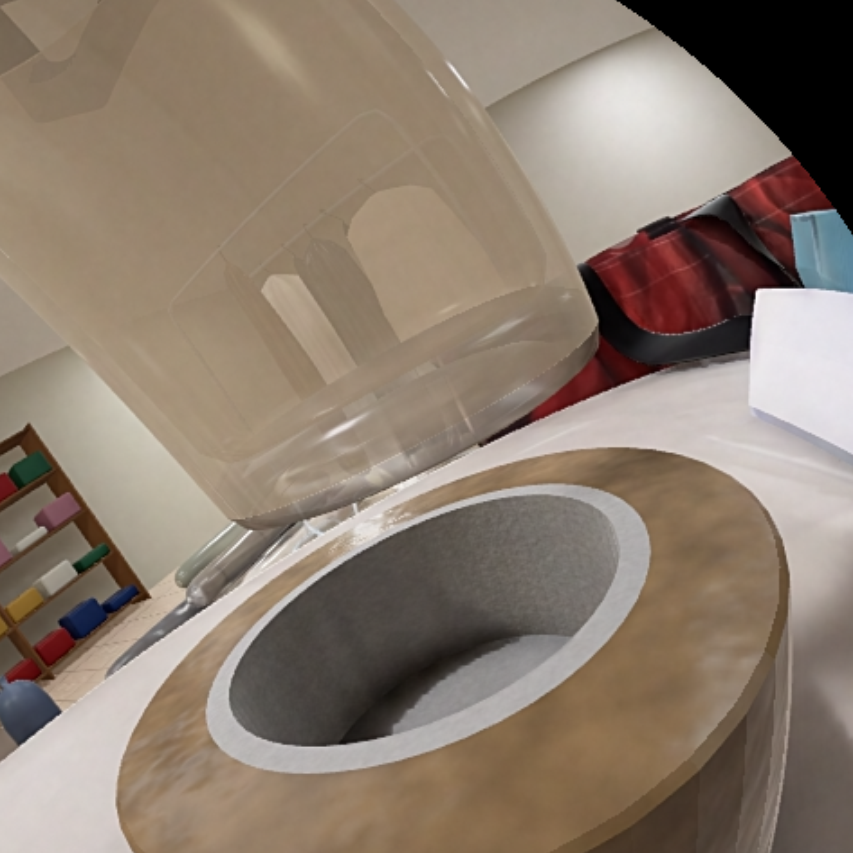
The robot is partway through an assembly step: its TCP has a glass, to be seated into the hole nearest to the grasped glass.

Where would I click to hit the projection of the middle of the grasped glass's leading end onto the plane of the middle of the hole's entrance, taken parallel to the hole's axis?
[480, 560]
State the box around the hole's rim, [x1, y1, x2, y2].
[229, 495, 618, 745]
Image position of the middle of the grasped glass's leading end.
[413, 420]
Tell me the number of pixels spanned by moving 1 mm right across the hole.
7.1
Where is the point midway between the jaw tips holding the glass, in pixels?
[7, 22]
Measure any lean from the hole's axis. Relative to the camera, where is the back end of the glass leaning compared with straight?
Toward the camera
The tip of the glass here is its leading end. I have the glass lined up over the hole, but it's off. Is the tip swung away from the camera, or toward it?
Away from the camera.
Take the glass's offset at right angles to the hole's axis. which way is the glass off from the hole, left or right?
right
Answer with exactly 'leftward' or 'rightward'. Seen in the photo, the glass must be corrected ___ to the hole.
leftward
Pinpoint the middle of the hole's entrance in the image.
[411, 594]
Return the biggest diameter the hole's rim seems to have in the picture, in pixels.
423
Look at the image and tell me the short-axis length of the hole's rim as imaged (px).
188
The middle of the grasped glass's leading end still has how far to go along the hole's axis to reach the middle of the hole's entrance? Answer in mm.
21 mm
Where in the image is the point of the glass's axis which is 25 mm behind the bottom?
[299, 252]
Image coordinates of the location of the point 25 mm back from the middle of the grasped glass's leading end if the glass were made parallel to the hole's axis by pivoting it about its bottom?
[305, 251]
